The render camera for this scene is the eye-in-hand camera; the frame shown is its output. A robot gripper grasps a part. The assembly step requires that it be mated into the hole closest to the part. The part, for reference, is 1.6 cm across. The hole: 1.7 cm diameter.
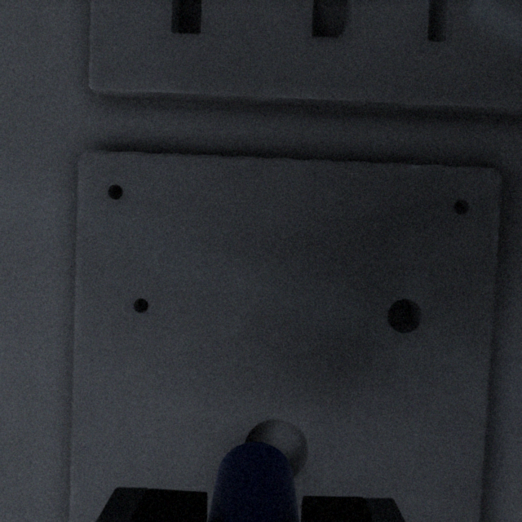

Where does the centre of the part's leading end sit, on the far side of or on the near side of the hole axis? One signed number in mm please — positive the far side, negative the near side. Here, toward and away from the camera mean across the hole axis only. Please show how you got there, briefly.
Leading end at (255, 478), hole at (276, 451)
Gap along the axis ≈ 29.3 mm
Pushed straight in, it lands at (255, 426)
Its miss has a component of 24.9 px to the near side
Scale that way ≈ 3.69 px/mm
Offset = 24.9 / 3.69 = 6.7 mm
So: -6.7

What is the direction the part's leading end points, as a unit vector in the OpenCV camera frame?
[0.00, -0.05, 1.00]

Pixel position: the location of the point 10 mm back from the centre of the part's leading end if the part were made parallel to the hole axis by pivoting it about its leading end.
(254, 503)
